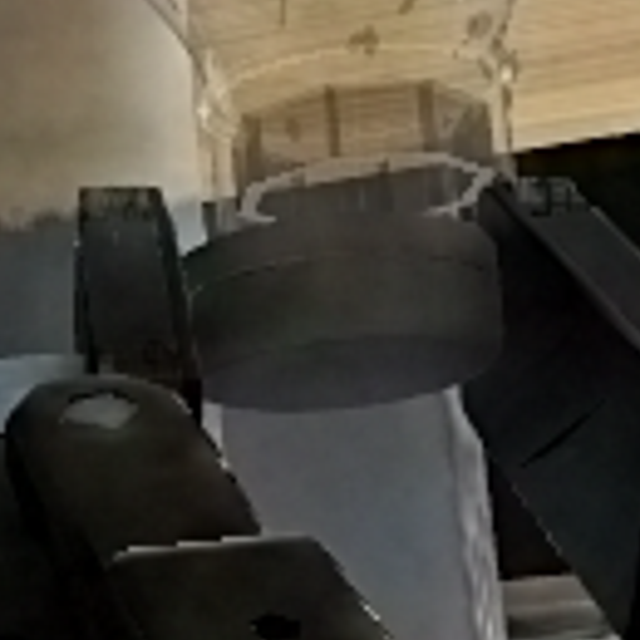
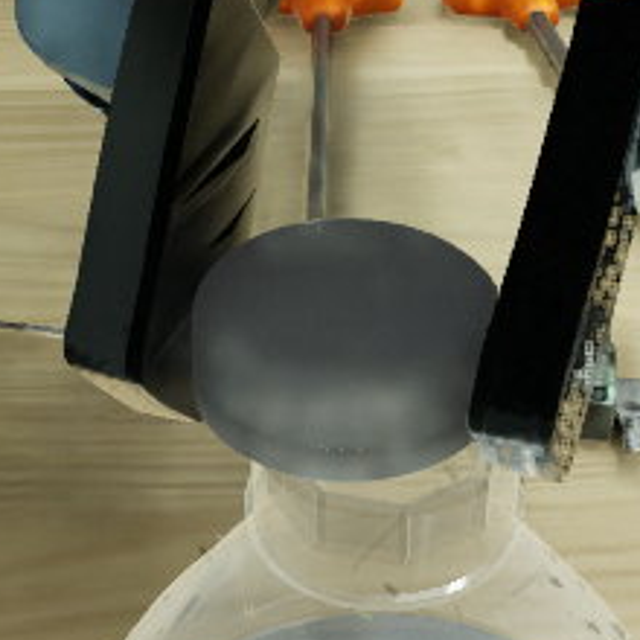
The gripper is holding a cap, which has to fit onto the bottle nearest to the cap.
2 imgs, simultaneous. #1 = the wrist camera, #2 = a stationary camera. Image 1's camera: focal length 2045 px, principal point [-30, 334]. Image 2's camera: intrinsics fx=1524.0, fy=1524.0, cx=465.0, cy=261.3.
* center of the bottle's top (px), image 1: [363, 194]
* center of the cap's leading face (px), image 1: [327, 263]
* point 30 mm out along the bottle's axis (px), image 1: [402, 562]
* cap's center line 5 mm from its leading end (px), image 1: [333, 322]
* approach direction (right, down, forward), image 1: [-0.05, -0.97, 0.24]
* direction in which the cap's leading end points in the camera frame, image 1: [-0.05, -0.96, 0.27]
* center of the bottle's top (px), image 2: [387, 432]
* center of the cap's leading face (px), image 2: [348, 383]
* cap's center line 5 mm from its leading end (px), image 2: [349, 336]
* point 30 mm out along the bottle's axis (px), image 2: [395, 138]
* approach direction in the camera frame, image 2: [-0.05, 0.82, 0.57]
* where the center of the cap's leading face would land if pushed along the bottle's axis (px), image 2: [348, 430]
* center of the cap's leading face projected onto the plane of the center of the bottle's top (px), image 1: [321, 199]

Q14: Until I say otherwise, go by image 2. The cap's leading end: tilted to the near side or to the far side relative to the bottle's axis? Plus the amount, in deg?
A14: near side, 2°

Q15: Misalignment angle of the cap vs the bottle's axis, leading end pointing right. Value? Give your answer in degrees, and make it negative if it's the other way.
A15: -1
